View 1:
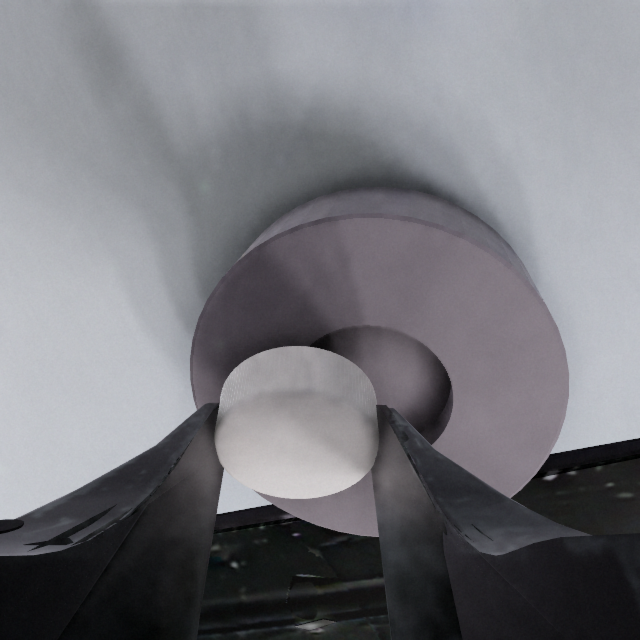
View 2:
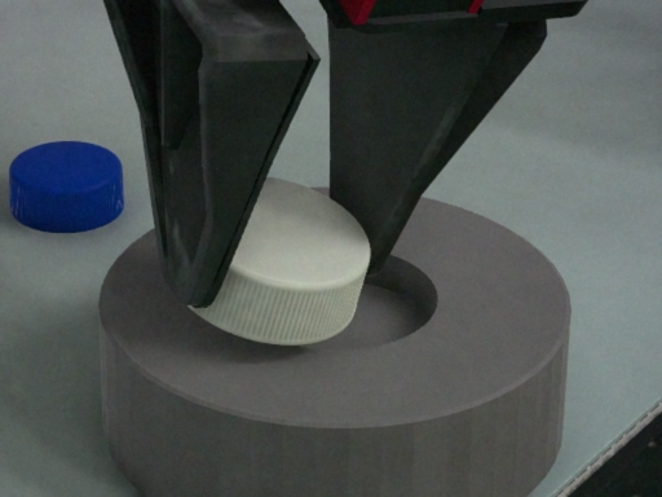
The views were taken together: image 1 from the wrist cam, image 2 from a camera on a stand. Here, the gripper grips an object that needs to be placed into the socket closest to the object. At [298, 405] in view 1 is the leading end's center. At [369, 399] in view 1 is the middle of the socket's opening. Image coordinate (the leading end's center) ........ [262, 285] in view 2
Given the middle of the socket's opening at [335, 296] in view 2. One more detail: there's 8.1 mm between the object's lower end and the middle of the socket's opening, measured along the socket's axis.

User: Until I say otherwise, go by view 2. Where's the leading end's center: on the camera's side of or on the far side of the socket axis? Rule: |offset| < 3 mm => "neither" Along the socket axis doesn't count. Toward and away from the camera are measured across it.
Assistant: Camera's side
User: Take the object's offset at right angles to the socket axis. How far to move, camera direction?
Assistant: 9.5 mm away from the camera.
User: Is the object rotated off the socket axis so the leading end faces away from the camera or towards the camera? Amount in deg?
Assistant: Away, 5°
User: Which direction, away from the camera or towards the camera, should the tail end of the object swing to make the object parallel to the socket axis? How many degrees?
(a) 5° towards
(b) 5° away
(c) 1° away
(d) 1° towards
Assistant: b
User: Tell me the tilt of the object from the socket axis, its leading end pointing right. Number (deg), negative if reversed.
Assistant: -14
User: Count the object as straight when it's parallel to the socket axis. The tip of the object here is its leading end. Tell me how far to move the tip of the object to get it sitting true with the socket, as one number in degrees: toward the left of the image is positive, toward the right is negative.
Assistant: -14°
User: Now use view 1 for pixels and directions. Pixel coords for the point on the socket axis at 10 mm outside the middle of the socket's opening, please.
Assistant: [366, 419]
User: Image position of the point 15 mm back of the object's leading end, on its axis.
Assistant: [296, 448]
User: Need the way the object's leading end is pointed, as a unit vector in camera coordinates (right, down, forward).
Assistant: [0.00, -0.60, 0.80]
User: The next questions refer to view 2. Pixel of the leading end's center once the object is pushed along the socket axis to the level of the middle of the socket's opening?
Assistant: [262, 316]
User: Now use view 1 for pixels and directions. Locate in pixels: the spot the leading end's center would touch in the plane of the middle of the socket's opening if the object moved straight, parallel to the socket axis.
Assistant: [303, 389]
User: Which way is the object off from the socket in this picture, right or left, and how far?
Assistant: Left, 18.9 mm
